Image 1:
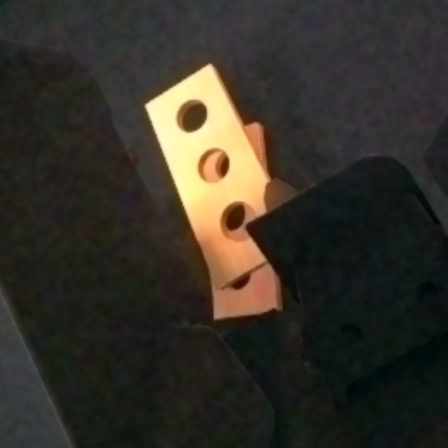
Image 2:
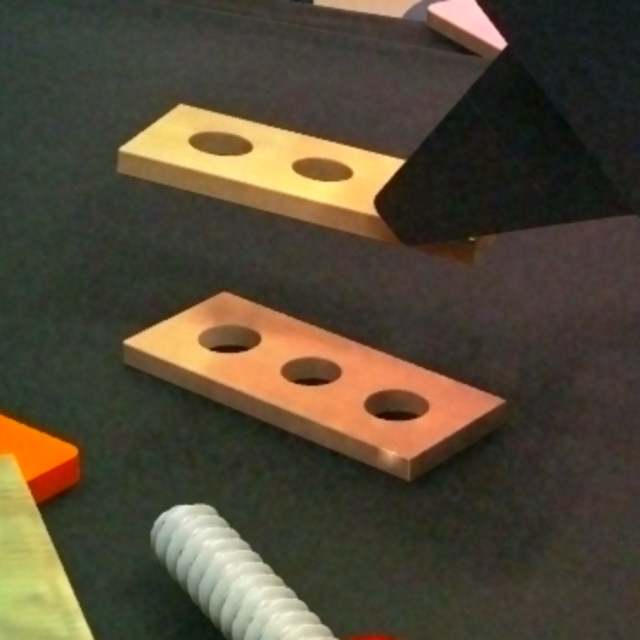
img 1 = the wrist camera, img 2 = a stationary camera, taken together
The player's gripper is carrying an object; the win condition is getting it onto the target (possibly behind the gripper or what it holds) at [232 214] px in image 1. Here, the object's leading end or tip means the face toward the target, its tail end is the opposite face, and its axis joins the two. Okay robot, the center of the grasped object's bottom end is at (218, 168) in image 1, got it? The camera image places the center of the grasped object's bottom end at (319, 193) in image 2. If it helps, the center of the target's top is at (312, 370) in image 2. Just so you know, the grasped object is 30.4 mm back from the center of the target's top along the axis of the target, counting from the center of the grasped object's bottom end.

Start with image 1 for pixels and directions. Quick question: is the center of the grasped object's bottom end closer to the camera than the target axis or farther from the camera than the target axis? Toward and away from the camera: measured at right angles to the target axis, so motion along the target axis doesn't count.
Closer
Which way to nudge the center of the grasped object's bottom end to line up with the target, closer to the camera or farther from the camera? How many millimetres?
5.1 mm farther
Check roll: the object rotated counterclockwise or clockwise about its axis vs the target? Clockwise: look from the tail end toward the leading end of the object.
Counterclockwise
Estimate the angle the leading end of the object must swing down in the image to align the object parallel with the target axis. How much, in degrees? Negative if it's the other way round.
0
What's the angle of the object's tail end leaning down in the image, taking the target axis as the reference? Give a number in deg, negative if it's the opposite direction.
0
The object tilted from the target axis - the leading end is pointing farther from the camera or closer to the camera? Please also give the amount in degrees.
6° farther
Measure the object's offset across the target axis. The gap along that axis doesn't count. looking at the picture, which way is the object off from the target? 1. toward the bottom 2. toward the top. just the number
2
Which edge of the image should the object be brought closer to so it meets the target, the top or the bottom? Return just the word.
bottom
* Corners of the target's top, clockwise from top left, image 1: (195, 138), (258, 120), (278, 311), (202, 322)
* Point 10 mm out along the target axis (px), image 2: (312, 323)
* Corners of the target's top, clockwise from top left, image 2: (118, 341), (224, 289), (510, 400), (411, 461)
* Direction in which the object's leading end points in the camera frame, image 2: [-0.15, 0.89, 0.43]
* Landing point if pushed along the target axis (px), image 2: (317, 337)
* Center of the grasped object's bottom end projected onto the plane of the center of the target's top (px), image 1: (256, 188)
